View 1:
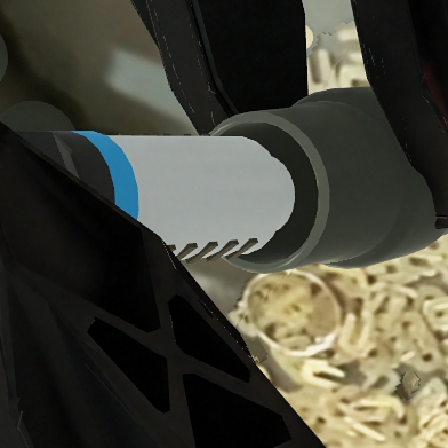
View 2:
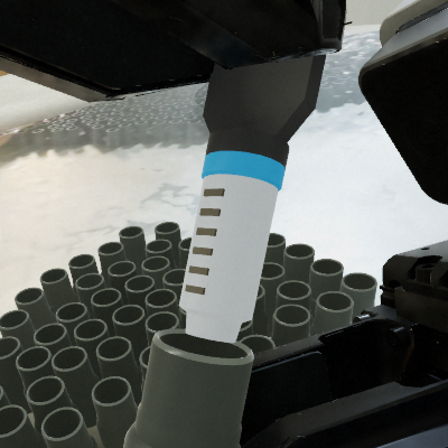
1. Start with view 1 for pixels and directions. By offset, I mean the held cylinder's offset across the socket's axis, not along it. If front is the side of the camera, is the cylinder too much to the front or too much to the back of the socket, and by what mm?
Too much to the front, 3 mm.
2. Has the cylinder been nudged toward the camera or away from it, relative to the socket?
Toward it
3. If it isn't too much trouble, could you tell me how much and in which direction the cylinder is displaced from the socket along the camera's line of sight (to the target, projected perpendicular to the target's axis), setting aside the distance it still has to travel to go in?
3 mm toward the camera
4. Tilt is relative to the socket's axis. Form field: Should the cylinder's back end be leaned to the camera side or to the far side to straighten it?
The back end should be leaned 7° to the camera side.
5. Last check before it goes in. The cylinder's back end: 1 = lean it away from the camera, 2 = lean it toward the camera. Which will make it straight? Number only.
2
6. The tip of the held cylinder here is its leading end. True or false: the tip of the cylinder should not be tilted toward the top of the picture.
False
